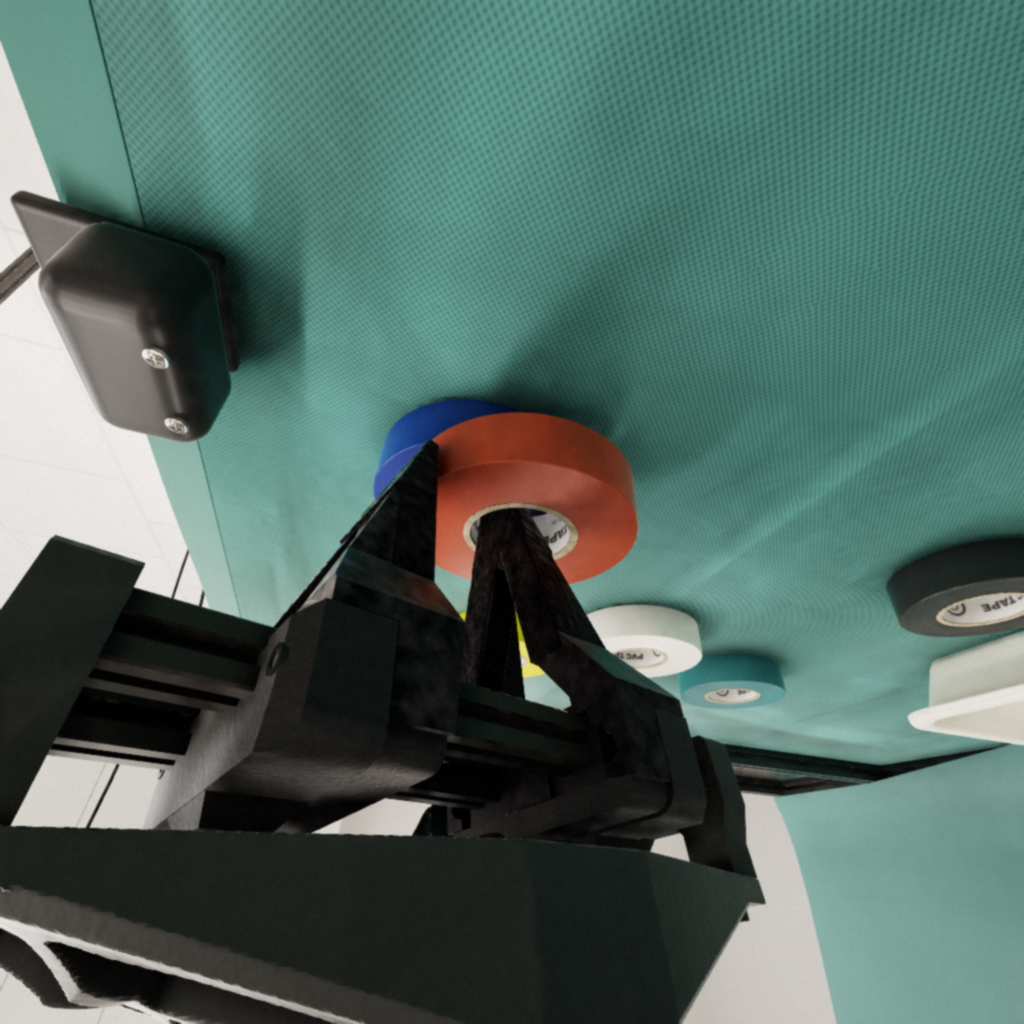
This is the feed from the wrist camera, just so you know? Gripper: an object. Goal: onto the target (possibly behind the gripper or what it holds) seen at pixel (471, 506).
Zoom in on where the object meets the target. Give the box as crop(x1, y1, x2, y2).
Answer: crop(320, 160, 860, 700)
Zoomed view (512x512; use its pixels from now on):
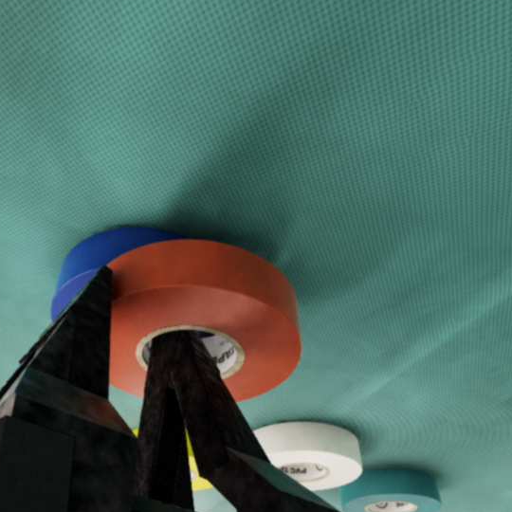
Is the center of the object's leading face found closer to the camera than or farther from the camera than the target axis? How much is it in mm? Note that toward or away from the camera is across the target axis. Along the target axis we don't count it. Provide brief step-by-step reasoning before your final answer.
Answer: Leading end at (191, 313), target at (143, 328)
Gap along the axis ≈ 2.4 mm
Pushed straight on, it lands at (192, 308)
Its miss has a component of 25.1 px closer to the camera
Scale that way ≈ 1.56 px/mm
Offset = 25.1 / 1.56 = 16.1 mm
=> 16.1 mm closer
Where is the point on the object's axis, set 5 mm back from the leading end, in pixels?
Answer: (191, 324)
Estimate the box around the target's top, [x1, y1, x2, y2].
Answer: [49, 264, 237, 375]
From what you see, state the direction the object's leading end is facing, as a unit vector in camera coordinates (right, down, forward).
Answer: [0.05, -0.82, 0.57]
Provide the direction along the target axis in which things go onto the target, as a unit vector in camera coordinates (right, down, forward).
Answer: [0.06, -0.82, 0.57]
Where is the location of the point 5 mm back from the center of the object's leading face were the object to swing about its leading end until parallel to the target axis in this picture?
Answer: (191, 324)
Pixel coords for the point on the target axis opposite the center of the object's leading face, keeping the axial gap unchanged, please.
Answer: (142, 333)
